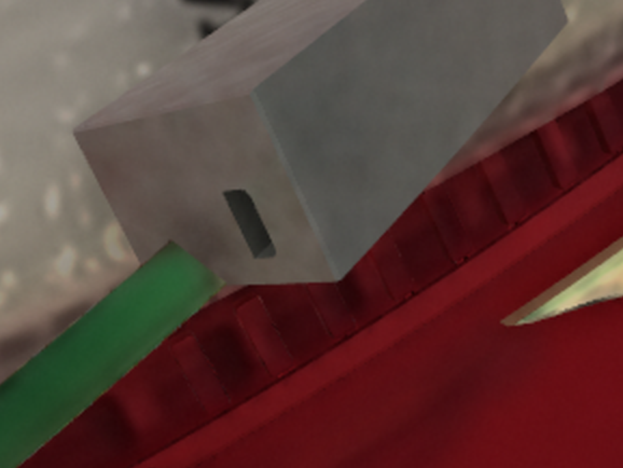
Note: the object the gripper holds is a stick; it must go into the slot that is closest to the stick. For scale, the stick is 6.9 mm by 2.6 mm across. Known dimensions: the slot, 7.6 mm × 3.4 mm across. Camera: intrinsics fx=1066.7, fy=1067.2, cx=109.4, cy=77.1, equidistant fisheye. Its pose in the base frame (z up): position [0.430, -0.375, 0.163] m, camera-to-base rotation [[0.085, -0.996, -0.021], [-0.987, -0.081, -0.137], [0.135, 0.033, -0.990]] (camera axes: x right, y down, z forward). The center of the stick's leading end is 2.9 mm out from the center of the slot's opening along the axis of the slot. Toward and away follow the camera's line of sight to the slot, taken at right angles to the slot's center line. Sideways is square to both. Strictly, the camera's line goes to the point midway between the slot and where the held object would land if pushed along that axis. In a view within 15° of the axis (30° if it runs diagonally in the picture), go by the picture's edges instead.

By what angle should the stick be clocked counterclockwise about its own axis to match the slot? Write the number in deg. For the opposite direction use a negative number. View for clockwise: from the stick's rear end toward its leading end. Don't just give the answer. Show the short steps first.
Across its leading end, its midline runs from [183, 239] to [223, 286]
Matched to the slot, that would run from [190, 236] to [216, 289]
So it's rolled about 24° counterclockwise
So: -24
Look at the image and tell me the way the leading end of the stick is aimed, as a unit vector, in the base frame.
[0.46, -0.70, -0.55]
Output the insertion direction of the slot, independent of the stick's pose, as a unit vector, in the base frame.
[0.48, -0.70, -0.53]
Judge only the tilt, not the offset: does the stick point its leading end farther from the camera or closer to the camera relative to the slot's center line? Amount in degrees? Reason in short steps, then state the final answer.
If it were straight, the stick would be seen about 55° from end-on
It's seen about 53° from end-on
Its rear end leans 55 - 53 = 2° closer to the camera, so its leading end points farther from the camera
So: farther, 2°
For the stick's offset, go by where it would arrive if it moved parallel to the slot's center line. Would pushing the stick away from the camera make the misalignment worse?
Yes
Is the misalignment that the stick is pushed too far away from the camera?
Yes
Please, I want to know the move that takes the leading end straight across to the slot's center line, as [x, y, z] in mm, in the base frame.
[3.2, -1.4, 4.8]
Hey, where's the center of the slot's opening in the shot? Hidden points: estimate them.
[250, 224]
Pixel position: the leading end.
[203, 263]
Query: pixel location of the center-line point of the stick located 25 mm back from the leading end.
[25, 415]
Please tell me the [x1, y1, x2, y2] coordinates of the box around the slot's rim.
[222, 189, 276, 258]
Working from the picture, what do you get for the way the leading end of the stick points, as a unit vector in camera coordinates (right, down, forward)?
[0.65, -0.42, 0.63]
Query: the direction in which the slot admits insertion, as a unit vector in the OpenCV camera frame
[0.66, -0.44, 0.61]
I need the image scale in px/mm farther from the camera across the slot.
6.6
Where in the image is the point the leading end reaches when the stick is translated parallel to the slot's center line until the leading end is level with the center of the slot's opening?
[220, 247]
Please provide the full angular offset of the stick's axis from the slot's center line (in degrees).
1°
